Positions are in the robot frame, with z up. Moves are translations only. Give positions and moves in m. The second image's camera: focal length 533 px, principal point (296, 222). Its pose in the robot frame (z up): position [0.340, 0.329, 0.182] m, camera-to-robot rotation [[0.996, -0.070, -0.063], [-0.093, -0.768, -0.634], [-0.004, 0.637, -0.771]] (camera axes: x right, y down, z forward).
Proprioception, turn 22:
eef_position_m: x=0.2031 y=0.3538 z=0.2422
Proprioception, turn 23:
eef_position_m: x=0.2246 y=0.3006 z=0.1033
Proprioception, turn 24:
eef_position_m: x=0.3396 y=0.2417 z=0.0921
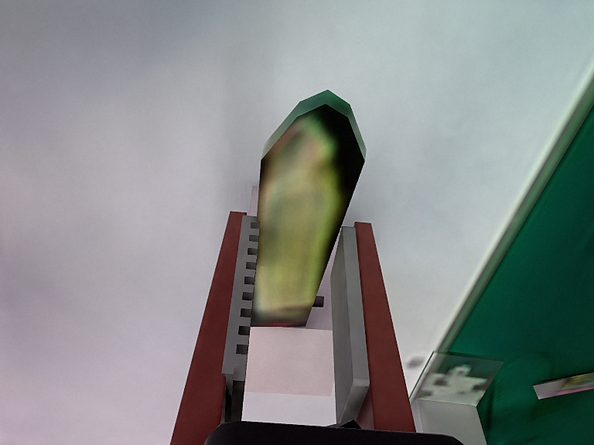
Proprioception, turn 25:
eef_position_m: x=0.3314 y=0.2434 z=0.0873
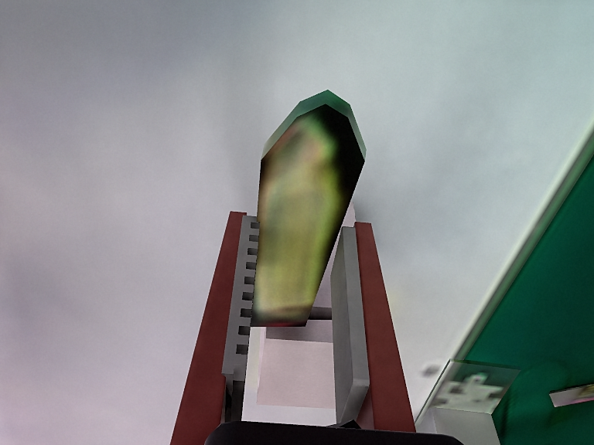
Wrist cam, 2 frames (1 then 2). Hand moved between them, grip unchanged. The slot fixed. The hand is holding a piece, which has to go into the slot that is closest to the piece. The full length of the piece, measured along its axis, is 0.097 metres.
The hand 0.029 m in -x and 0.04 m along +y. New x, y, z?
x=0.3024 y=0.2834 z=0.0873

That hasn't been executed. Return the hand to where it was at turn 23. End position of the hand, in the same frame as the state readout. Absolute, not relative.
x=0.2246 y=0.3006 z=0.1033

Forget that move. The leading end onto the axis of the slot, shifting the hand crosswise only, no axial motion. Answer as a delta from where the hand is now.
x=0.0136 y=-0.0029 z=-0.0060
